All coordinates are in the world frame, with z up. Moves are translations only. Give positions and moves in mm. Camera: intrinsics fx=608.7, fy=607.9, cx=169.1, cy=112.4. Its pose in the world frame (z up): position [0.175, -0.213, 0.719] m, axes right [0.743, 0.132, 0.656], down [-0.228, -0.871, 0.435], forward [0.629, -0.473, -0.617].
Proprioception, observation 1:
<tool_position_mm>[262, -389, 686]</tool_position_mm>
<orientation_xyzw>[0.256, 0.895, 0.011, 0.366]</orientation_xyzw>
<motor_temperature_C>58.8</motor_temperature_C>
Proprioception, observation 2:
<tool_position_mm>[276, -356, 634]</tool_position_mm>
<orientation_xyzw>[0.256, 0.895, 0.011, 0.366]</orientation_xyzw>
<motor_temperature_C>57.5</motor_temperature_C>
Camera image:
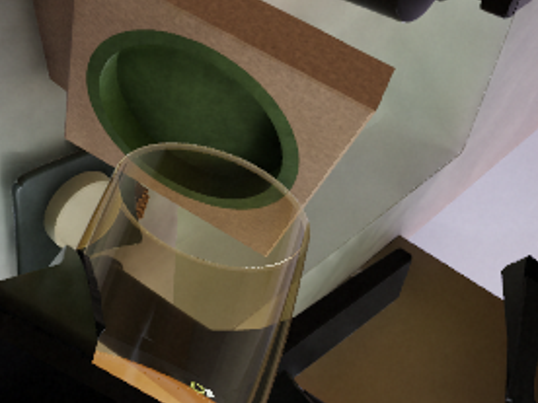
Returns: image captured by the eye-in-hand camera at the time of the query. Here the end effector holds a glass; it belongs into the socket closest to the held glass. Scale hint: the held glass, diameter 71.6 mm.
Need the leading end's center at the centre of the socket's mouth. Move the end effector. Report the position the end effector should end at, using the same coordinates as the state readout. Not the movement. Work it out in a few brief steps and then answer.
Now at [276, -356, 634]
Move by [2, 24, -19]
x: 276 + 2 = 278
y: -356 + 24 = -332
z: 634 - 19 = 615
Answer: [278, -332, 615]
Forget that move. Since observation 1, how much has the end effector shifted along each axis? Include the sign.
[14, 33, -52]
